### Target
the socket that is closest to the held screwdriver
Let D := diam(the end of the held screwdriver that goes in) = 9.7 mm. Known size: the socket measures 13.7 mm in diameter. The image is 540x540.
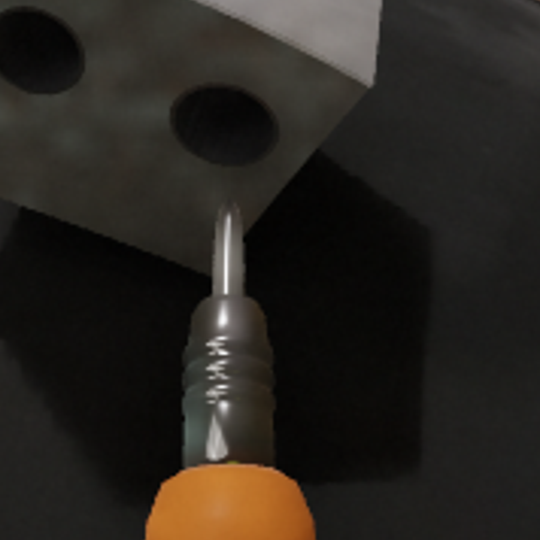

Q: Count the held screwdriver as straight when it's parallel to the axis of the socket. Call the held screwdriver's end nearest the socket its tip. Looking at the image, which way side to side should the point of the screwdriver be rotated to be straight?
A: Right
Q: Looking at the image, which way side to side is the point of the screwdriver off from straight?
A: Left
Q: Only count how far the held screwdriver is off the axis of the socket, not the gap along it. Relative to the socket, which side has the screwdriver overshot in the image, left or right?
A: Right
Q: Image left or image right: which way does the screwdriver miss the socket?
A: Image right
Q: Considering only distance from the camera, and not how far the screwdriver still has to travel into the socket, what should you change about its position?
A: Move it closer to the camera
